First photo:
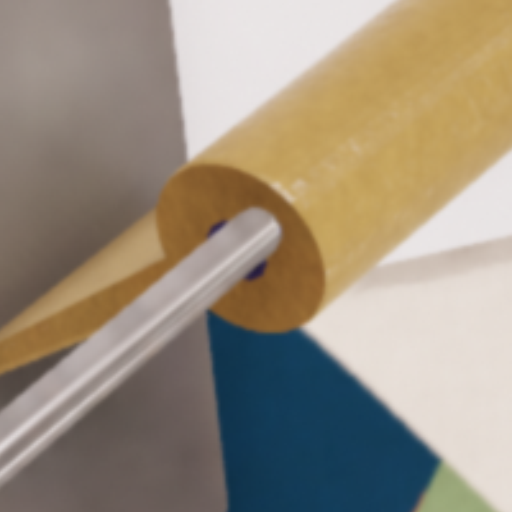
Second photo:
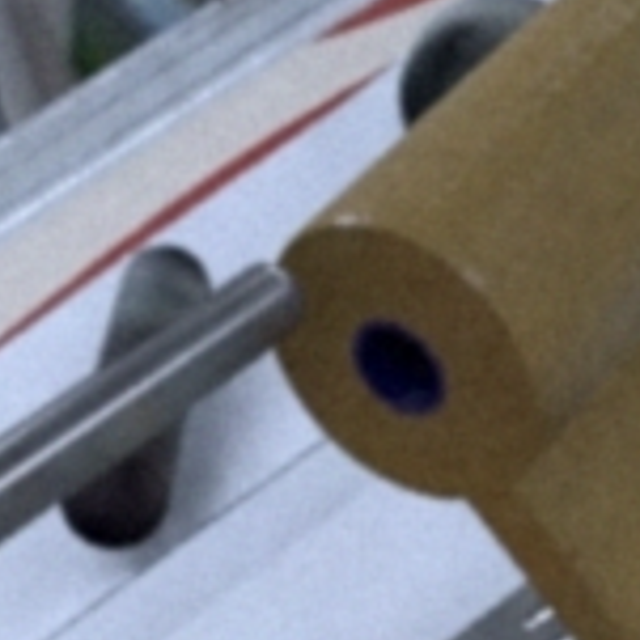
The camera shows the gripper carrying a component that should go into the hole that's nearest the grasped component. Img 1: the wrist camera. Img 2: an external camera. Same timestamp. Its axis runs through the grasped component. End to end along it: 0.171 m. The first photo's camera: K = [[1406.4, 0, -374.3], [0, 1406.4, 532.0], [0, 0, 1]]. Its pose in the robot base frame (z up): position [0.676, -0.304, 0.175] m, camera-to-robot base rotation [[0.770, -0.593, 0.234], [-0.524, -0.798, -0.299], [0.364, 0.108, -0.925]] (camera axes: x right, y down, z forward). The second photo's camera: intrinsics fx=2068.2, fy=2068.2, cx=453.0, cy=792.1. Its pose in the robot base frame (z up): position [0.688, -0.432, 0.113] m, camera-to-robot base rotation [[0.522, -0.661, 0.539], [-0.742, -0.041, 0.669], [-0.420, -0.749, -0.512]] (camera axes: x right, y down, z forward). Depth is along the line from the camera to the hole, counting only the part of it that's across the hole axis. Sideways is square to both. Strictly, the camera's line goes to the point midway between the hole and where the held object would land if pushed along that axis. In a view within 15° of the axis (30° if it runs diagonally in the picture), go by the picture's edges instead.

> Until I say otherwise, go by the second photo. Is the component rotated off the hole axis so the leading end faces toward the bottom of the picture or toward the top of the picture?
down
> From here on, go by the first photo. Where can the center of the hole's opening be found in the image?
(236, 250)
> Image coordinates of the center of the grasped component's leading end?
(263, 226)
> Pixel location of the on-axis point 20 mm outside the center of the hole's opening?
(85, 374)
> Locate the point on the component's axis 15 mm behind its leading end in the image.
(156, 317)
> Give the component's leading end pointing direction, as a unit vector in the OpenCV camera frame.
[0.75, -0.57, 0.34]
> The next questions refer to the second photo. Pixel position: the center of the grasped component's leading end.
(282, 292)
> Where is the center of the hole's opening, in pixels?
(398, 368)
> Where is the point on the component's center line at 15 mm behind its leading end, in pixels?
(93, 424)
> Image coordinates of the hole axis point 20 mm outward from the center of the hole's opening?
(185, 587)
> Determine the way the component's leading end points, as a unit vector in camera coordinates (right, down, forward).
[0.59, -0.58, 0.57]
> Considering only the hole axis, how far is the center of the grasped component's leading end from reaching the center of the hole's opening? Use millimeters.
2.1 mm
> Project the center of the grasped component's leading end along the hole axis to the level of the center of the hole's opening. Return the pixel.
(304, 272)
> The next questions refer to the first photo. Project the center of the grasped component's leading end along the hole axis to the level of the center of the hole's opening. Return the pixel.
(280, 212)
